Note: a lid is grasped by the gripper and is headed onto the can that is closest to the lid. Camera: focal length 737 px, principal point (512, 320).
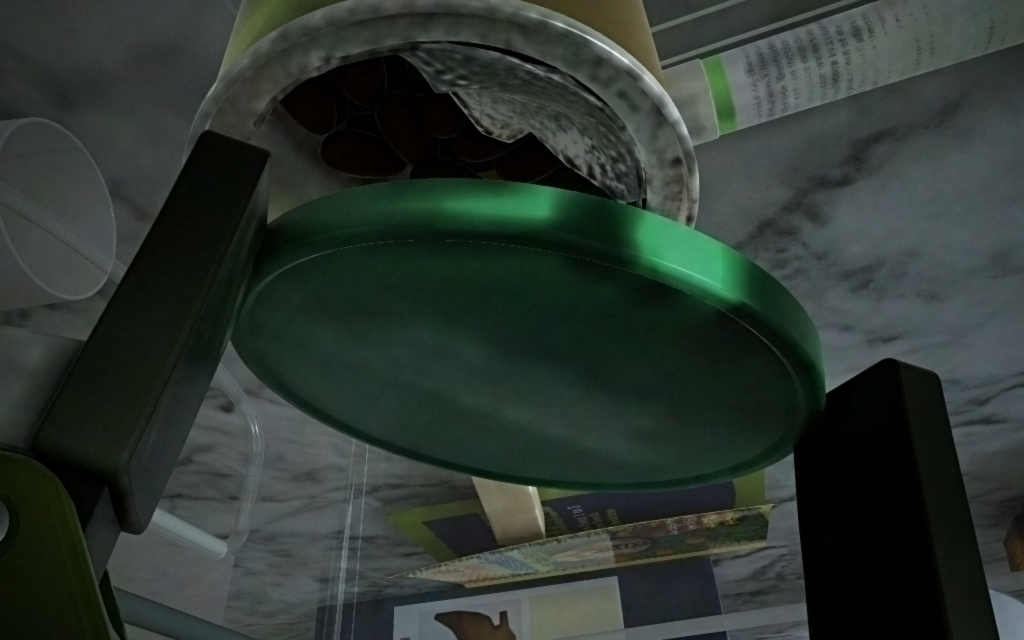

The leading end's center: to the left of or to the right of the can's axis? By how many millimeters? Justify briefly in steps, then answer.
Leading end at (520, 364), can at (448, 236)
Gap along the axis ≈ 26.1 mm
Pushed straight on, it lands at (512, 240)
Its miss has a component of 64.0 px to the right
Scale that way ≈ 5.72 px/mm
Offset = 64.0 / 5.72 = 11.2 mm
=> right, 11.2 mm

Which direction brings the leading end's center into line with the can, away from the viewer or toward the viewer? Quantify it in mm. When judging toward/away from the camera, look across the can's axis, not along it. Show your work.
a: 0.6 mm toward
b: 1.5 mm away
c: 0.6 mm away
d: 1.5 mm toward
Leading end at (520, 364), can at (448, 236)
Gap along the axis ≈ 26.1 mm
Pushed straight on, it lands at (512, 240)
Its miss has a component of 5.9 px away from the viewer
Scale that way ≈ 3.96 px/mm
Offset = 5.9 / 3.96 = 1.5 mm
=> d

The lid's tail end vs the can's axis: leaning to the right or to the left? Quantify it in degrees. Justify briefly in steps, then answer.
Leading end at (520, 364)
10 mm back along its center line: (510, 424)
If it were straight, that would be at (524, 420)
The difference has a component of 13.8 px to the left
At about 6.78 px/mm, that's 13.8 / 6.78 = 2.0 mm
Its tail end leans asin(2.0 / 10) = 12° that way, so its leading end points to the right
=> left, 12°

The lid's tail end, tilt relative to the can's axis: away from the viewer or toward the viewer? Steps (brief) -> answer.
If it were straight, the lid would be seen about 56° from end-on
It's seen about 65° from end-on
Its tail end leans 65 - 56 = 9° away from the viewer, so its leading end points toward the viewer
=> away
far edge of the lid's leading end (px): (520, 455)
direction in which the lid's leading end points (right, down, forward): [0.16, -0.87, 0.47]
